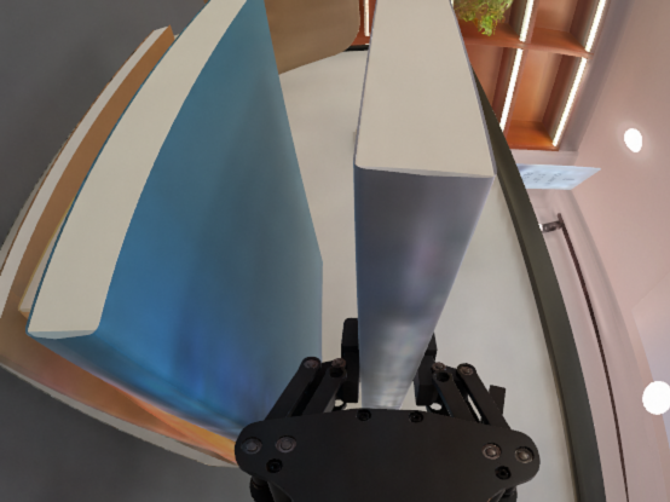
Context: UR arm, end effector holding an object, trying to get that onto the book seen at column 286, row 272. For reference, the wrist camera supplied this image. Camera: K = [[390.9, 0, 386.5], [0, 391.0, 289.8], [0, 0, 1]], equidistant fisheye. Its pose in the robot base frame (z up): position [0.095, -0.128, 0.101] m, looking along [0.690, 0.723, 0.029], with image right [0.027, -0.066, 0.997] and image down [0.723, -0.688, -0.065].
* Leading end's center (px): [370, 213]
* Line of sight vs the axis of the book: 77°
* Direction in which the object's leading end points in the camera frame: [-1.00, -0.05, -0.03]
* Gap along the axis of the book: 43.2 mm
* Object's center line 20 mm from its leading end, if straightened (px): [409, 210]
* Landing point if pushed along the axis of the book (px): [285, 219]
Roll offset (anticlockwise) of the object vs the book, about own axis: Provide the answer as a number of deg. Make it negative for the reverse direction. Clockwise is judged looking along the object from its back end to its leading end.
1
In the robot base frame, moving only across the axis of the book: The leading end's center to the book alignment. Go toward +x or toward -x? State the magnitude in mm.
+x, 17.8 mm
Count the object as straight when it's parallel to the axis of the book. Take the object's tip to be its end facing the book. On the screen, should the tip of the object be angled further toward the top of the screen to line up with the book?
No
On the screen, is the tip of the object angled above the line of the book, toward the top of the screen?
Yes
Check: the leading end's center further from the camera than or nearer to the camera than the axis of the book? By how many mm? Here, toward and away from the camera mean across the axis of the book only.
Hard to tell from this view: somewhere between 5.0 mm further and 16.0 mm further. I'd look again from closer, or from another side.
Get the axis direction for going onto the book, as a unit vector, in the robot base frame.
[0.00, 0.00, -1.00]
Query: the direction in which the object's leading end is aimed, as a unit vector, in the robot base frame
[-0.08, 0.08, -0.99]
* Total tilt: 6°
